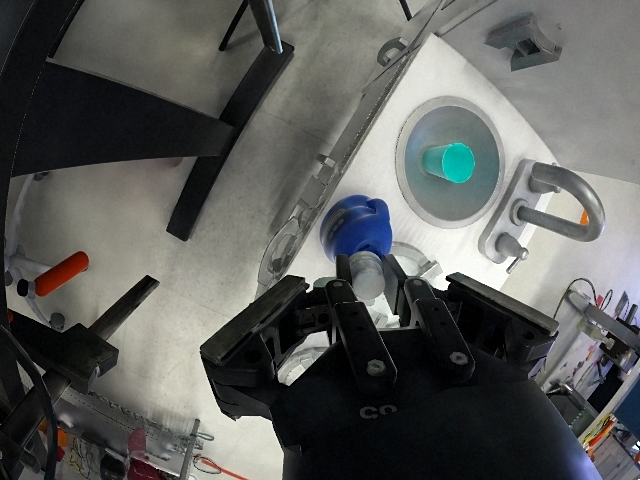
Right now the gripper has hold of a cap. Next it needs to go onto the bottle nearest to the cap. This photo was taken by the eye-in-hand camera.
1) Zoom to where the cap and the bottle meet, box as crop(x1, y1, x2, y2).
crop(300, 210, 410, 320)
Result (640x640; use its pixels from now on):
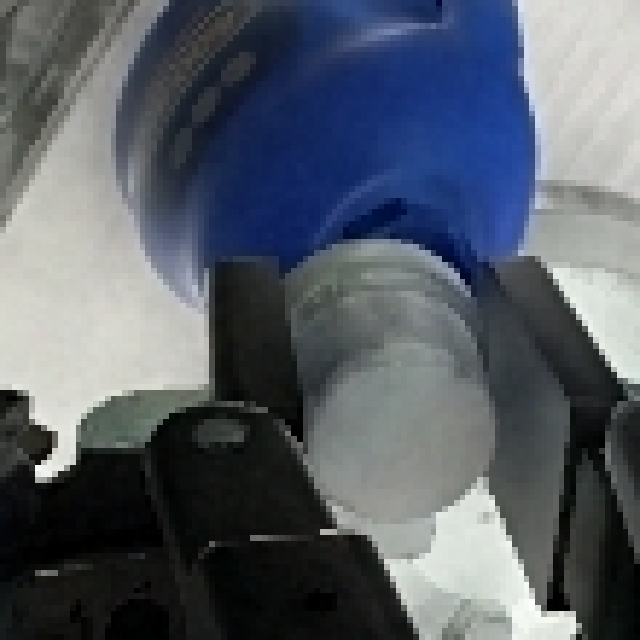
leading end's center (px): (367, 341)
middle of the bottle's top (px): (412, 285)
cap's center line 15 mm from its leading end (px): (389, 402)
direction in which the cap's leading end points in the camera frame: [-0.01, -0.32, 0.95]
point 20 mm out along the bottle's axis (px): (456, 345)
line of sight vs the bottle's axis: 26°
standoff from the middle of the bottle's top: 31.3 mm
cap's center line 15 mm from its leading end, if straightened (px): (402, 398)
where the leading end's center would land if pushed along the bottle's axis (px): (309, 245)
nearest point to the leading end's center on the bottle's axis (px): (484, 384)
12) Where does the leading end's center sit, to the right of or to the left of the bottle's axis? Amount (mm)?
13.9 mm left
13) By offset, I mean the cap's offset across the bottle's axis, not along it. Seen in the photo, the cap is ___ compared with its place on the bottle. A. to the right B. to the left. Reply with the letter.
B
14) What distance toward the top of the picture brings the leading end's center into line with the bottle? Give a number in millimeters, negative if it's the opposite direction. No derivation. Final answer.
-6.1
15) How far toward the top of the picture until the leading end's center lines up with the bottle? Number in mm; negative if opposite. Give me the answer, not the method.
-6.1
